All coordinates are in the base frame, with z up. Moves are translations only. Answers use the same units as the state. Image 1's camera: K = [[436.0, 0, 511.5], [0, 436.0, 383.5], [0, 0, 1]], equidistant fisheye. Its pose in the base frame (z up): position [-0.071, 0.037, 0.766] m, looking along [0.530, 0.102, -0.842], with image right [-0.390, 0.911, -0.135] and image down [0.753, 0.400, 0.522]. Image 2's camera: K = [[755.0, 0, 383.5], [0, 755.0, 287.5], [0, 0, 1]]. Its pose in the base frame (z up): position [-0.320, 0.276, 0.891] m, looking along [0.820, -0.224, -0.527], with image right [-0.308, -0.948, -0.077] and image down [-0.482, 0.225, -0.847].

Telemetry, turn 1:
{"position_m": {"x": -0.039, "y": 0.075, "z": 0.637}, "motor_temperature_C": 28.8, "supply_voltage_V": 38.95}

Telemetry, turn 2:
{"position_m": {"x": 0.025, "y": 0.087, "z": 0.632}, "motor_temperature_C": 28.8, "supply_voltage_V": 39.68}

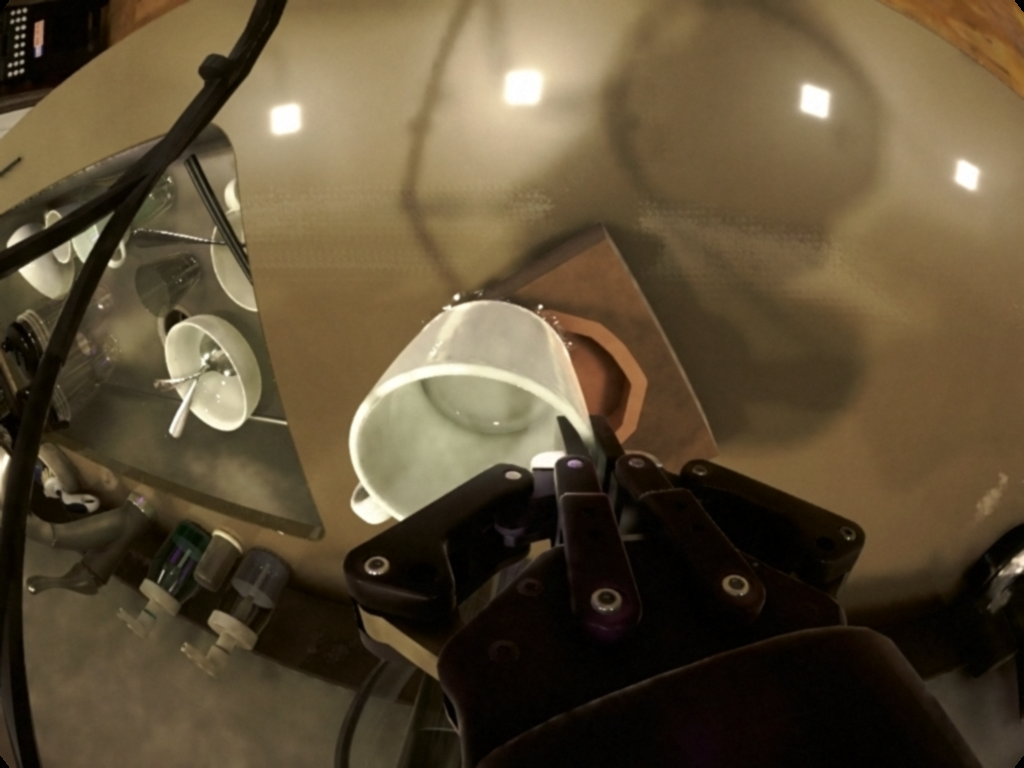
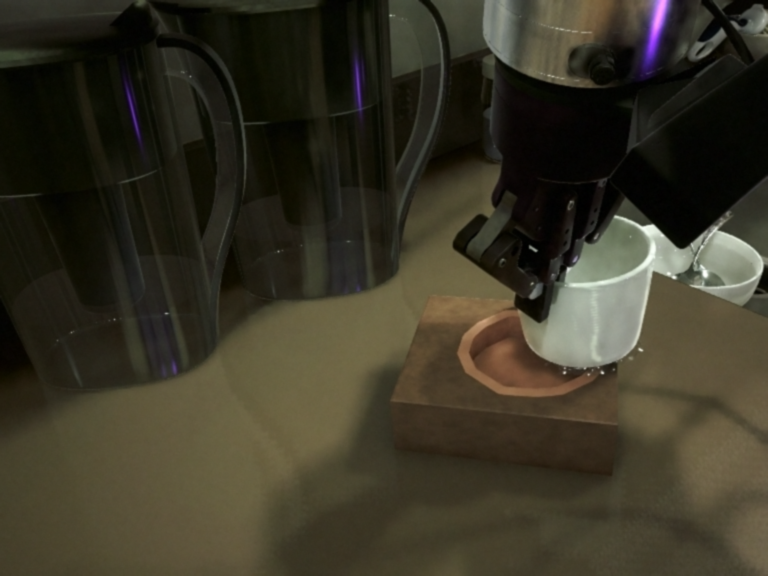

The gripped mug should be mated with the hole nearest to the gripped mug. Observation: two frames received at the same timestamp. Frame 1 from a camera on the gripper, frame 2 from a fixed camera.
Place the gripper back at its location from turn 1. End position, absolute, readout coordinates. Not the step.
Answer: {"x": -0.039, "y": 0.075, "z": 0.637}
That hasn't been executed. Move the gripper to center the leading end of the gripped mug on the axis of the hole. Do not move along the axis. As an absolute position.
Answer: {"x": 0.033, "y": 0.120, "z": 0.632}
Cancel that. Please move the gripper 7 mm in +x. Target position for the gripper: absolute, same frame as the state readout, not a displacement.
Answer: {"x": 0.032, "y": 0.087, "z": 0.632}
